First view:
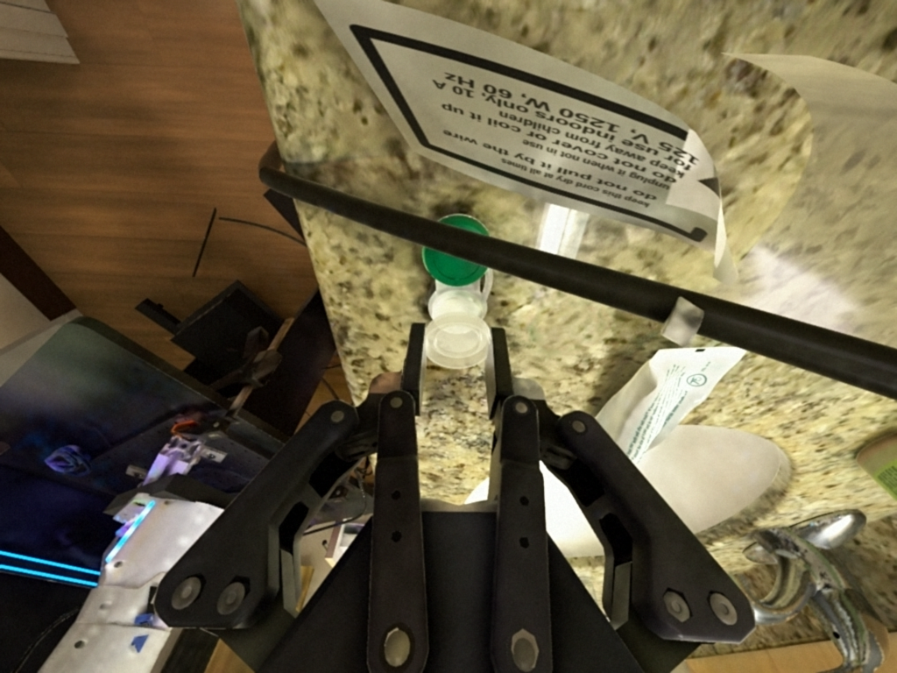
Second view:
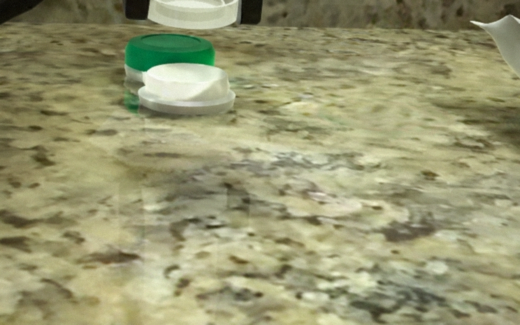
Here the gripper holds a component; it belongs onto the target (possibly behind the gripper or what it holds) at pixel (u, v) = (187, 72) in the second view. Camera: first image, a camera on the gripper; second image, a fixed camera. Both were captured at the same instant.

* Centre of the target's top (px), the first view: (457, 315)
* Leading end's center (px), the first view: (457, 336)
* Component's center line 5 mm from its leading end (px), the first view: (457, 344)
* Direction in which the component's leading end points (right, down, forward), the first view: [0.04, -0.72, 0.70]
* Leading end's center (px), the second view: (190, 13)
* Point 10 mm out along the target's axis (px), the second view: (188, 42)
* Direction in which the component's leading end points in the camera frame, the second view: [-0.09, 0.90, 0.44]
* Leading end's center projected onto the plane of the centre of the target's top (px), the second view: (187, 71)
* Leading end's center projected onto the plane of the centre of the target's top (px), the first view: (458, 313)
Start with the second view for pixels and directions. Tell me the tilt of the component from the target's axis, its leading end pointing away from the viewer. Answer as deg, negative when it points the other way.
6.3
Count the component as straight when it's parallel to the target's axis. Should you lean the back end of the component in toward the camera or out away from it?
away
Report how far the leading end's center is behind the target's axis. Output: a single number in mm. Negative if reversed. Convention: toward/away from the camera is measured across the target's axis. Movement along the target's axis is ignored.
2
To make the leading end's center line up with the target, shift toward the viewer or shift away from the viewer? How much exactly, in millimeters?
Toward, 2 mm
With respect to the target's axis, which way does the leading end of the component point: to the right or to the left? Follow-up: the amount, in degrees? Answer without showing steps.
Left, 1.0°
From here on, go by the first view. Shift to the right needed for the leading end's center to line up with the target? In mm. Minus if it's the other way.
0
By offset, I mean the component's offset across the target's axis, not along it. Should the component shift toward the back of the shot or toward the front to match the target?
Toward the back
